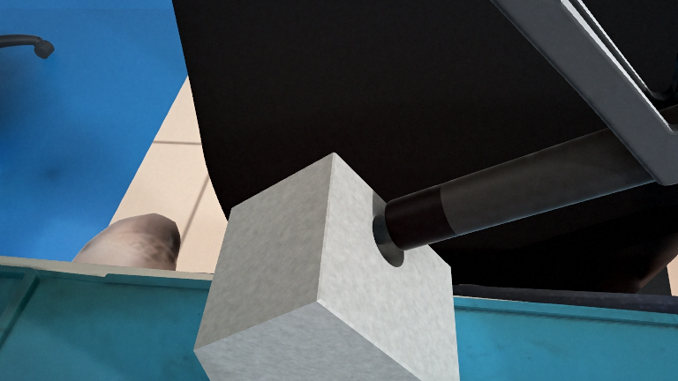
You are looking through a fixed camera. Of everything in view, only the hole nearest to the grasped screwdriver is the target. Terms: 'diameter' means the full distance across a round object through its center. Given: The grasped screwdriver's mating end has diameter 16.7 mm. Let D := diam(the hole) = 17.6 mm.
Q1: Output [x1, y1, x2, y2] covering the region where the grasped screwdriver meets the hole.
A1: [310, 91, 600, 381]
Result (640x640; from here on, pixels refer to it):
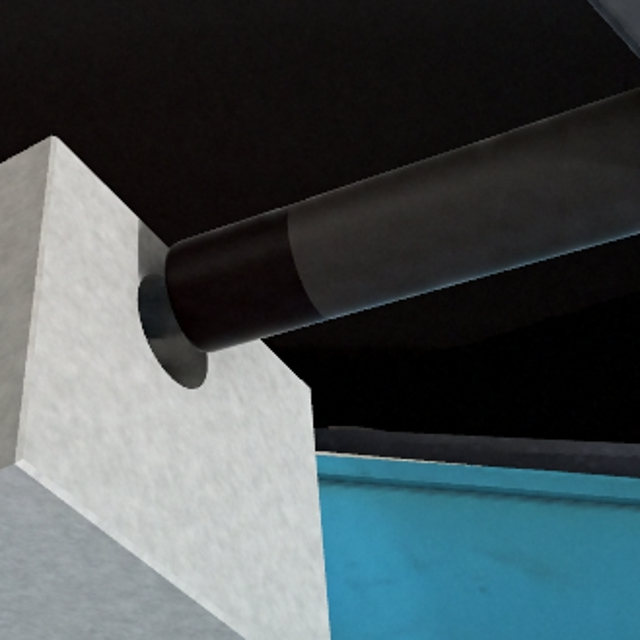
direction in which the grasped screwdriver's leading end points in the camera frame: [-0.85, 0.30, 0.44]
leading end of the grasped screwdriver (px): (188, 298)
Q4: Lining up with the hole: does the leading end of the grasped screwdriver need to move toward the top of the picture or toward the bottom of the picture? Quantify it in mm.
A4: down, 3.3 mm
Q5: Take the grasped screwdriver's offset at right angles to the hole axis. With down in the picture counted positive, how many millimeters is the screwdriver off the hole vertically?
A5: -3.3 mm
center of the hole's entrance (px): (173, 330)
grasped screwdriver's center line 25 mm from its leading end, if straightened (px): (342, 230)
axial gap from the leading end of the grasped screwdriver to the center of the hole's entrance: 2.8 mm
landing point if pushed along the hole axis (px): (172, 306)
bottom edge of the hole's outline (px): (198, 387)
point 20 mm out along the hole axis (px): (295, 277)
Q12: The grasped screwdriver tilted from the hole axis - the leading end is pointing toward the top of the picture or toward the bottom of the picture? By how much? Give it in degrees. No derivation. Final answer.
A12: up, 6.3°
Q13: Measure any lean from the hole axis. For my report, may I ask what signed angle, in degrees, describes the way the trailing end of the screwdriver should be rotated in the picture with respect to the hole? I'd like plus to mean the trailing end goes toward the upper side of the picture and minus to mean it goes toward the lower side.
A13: +6.3°
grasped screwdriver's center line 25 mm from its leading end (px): (352, 248)
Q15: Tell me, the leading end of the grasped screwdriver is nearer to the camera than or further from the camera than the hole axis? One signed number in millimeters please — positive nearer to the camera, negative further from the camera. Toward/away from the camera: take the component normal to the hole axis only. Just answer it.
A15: -3.1
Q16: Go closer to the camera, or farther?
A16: Closer.
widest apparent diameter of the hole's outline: 124 px
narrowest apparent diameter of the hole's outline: 54 px
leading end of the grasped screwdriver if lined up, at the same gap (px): (189, 323)
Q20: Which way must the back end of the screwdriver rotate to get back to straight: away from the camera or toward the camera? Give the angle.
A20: Toward the camera, 3.0°
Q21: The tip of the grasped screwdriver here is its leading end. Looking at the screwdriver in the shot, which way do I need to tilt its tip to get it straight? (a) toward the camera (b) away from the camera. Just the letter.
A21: b
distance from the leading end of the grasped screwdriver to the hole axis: 4.5 mm
